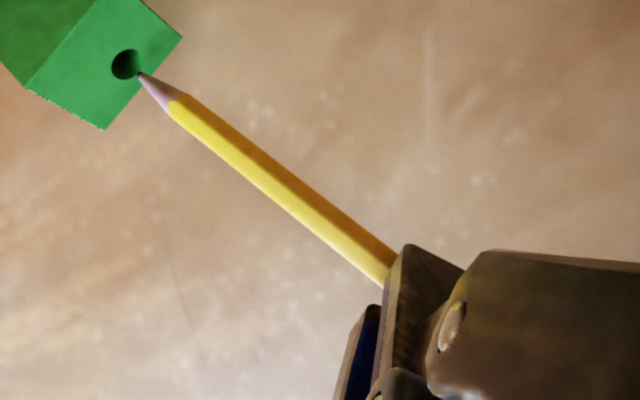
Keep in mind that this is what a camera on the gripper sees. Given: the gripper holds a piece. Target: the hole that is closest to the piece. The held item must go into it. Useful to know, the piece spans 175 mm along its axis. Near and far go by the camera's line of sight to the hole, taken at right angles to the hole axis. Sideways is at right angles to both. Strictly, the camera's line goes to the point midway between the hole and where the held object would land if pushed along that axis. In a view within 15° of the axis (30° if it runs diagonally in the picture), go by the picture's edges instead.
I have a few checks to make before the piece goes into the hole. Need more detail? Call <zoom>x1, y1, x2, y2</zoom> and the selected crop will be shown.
<zoom>90, 50, 210, 170</zoom>
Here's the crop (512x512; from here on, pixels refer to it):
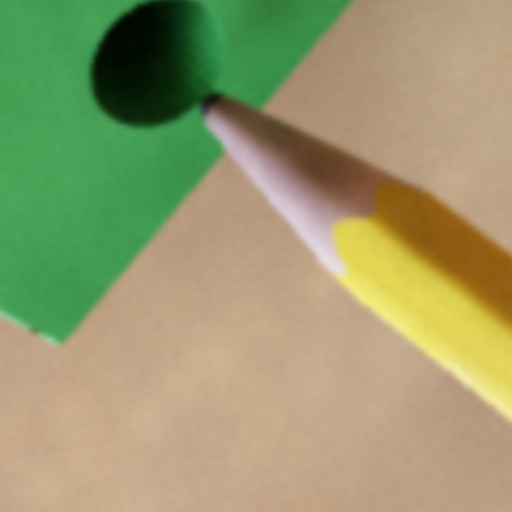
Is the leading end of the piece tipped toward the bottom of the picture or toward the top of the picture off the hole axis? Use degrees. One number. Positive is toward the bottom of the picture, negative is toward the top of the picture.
+4
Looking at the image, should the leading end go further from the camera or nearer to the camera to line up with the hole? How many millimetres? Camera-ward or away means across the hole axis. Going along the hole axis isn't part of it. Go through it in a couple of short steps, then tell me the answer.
Leading end at (208, 101), hole at (159, 62)
Gap along the axis ≈ 2.7 mm
Pushed straight in, it lands at (182, 77)
Its miss has a component of 27.4 px further from the camera
Scale that way ≈ 13.42 px/mm
Offset = 27.4 / 13.42 = 2.0 mm
Answer: 2.0 mm nearer
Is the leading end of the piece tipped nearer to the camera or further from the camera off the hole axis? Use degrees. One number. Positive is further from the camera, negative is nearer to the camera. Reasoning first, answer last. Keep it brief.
If it were straight, the piece would be seen about 45° from end-on
It's seen about 46° from end-on
Its tail end leans 46 - 45 = 1° further from the camera, so its leading end points nearer to the camera
Answer: -1
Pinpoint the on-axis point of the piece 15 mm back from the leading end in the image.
(372, 231)
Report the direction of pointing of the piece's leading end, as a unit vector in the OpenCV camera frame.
[-0.71, -0.55, 0.44]
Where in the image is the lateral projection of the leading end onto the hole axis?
(184, 86)
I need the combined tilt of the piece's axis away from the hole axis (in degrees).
4
